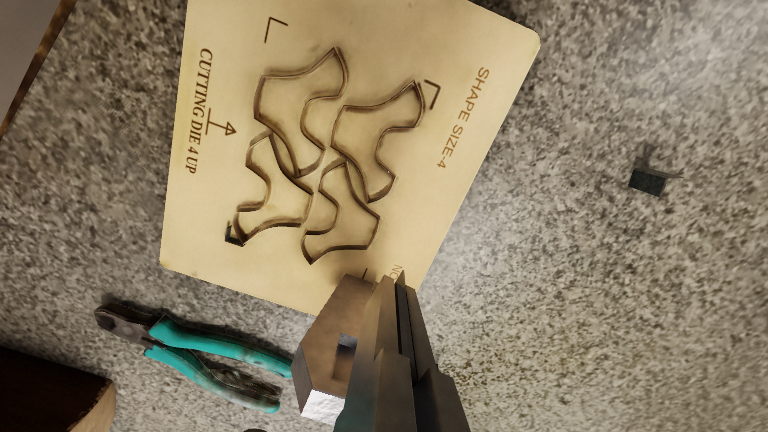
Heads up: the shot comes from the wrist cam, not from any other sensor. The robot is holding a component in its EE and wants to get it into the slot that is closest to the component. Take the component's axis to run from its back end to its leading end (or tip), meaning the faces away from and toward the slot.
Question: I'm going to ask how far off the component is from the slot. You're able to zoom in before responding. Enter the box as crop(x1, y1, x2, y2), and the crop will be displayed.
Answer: crop(270, 230, 470, 430)
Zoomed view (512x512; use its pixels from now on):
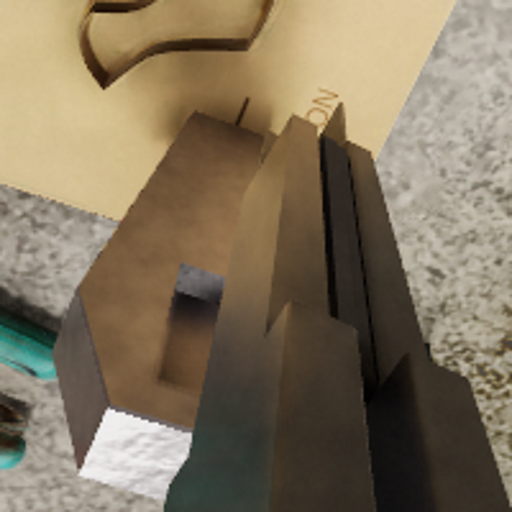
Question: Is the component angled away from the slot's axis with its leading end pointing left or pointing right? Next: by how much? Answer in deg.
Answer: Left, 5°
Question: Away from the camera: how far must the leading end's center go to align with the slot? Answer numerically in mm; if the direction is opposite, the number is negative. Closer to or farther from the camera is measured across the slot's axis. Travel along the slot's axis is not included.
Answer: 0.3
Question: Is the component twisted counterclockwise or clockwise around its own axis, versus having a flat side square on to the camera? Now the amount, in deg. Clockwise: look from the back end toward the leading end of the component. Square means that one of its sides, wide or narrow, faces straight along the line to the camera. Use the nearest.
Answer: Counterclockwise, 10°
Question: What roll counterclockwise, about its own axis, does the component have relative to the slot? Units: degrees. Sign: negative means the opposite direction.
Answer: -6
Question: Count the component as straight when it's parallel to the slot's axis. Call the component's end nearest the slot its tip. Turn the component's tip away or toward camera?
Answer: away
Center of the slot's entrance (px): (197, 325)
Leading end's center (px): (284, 175)
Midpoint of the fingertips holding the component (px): (307, 177)
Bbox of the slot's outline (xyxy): [153, 262, 233, 400]
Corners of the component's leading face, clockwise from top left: (265, 133), (310, 158), (308, 226), (252, 195)
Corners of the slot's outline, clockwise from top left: (180, 262), (233, 279), (216, 400), (153, 380)
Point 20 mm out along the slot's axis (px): (235, 243)
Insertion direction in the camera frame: [-0.37, 0.86, 0.34]
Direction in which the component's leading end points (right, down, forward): [-0.49, 0.86, 0.15]
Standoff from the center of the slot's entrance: 37.1 mm
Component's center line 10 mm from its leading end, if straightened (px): (307, 126)
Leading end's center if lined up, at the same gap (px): (270, 166)
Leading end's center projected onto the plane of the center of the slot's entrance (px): (209, 333)
